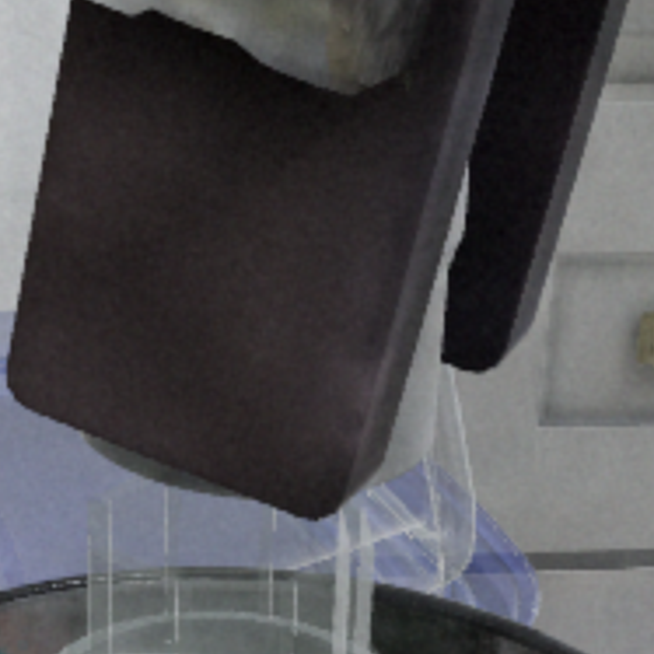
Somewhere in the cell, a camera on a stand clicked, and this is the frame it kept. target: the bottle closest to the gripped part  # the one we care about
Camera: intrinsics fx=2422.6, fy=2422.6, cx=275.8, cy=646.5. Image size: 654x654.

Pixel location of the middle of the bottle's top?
x=229, y=523

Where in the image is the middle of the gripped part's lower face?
x=253, y=423

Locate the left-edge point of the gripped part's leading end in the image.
x=72, y=411

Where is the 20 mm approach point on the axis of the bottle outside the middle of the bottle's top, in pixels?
x=241, y=204

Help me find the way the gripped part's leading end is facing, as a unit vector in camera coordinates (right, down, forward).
[-0.07, 0.87, 0.49]

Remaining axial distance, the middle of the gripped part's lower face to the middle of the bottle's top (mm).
2 mm

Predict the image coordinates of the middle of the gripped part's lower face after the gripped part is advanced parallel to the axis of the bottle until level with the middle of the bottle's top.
x=252, y=446

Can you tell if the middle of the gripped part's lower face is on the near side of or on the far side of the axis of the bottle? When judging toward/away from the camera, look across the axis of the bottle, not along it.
far side

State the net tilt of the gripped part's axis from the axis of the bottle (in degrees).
1.6
